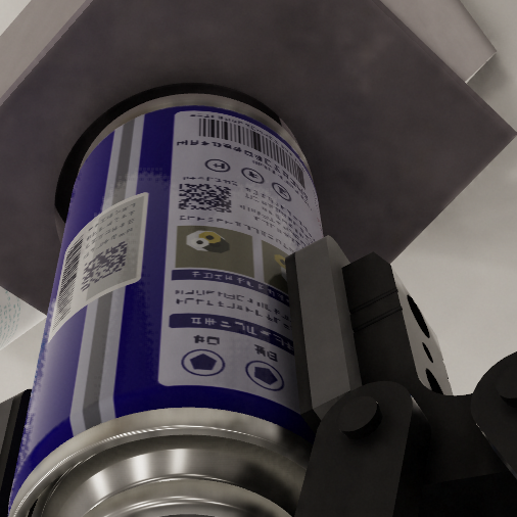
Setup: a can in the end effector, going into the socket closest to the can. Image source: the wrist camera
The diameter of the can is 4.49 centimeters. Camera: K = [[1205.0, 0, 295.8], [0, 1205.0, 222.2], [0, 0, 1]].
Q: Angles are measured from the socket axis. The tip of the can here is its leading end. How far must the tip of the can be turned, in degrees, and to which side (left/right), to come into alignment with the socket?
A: 12 degrees, left
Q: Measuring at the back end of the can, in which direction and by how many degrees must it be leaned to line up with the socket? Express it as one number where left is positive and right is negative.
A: -12°
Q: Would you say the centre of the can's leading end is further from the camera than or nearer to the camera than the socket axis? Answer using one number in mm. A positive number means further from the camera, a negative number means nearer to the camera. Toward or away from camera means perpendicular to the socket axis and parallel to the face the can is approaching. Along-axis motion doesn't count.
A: -3.7
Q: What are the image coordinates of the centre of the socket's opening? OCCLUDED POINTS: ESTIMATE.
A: [184, 203]
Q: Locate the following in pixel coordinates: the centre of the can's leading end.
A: [195, 201]
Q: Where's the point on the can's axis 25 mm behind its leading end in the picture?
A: [193, 275]
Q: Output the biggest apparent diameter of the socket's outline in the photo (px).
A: 258
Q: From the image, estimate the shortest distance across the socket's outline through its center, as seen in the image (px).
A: 226
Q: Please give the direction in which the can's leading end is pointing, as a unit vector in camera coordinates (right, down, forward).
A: [-0.06, -0.51, 0.86]
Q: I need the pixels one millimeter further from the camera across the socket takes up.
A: 4.6
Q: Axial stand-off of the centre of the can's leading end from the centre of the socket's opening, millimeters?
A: 7.6 mm
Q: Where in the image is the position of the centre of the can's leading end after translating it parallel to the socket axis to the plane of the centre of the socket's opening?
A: [188, 183]
